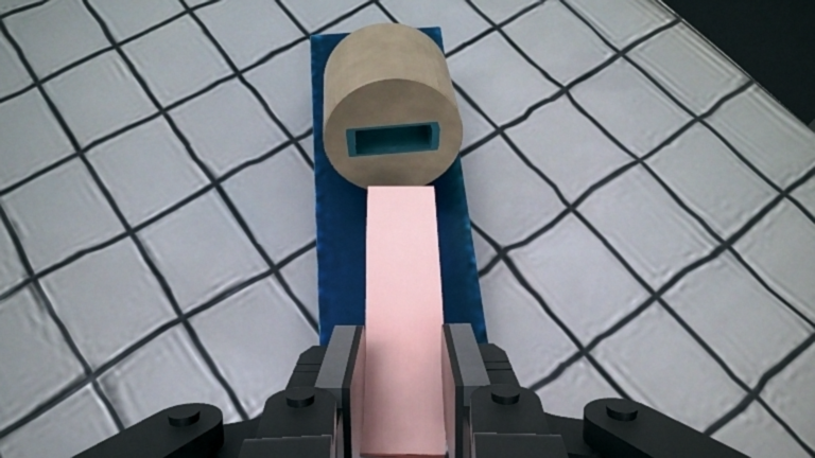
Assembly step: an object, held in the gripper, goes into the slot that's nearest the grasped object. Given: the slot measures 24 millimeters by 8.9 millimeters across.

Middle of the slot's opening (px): [393, 139]
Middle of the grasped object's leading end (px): [401, 189]
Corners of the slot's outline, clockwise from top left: [353, 130], [432, 124], [432, 148], [356, 154]
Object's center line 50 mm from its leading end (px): [403, 356]
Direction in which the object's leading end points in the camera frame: [-0.01, -0.86, 0.51]
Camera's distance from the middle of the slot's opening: 20.4 cm
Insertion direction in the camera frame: [-0.08, -0.68, 0.73]
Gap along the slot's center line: 21.3 mm
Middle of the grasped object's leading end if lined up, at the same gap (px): [398, 183]
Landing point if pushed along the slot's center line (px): [396, 145]
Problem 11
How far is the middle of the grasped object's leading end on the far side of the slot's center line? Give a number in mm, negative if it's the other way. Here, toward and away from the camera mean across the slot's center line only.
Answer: 2.3
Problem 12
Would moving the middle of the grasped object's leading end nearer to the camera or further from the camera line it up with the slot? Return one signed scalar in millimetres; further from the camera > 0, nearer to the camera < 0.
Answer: -2.3
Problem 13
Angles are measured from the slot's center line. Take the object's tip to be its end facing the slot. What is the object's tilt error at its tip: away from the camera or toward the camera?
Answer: The tip is off by 16° toward the camera.
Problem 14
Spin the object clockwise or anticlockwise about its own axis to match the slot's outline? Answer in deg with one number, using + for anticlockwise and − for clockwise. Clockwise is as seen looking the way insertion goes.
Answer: 1
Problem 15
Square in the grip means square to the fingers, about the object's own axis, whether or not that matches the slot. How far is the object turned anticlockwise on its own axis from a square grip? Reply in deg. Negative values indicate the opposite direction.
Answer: 1
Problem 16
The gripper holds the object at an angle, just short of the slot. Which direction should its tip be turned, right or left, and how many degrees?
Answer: Left, 5 degrees
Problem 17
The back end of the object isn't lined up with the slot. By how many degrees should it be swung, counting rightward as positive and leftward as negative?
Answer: +5°
